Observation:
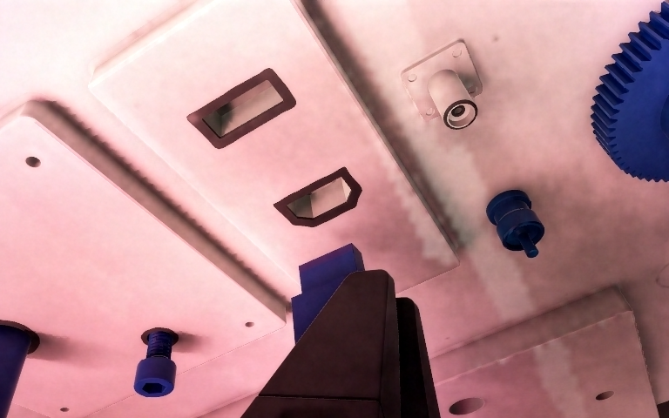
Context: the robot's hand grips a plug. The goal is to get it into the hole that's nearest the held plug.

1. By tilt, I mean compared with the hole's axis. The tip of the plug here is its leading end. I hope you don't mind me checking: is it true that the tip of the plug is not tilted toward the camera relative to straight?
No
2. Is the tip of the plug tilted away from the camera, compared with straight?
No
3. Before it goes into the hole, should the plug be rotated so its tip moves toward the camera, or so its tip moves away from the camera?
It should be rotated so its tip moves away from the camera.
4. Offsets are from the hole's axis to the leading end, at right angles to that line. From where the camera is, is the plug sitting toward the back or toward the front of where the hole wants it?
back
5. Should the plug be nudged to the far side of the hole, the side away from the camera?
No
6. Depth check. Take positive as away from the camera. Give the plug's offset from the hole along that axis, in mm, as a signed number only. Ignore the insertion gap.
+8.3
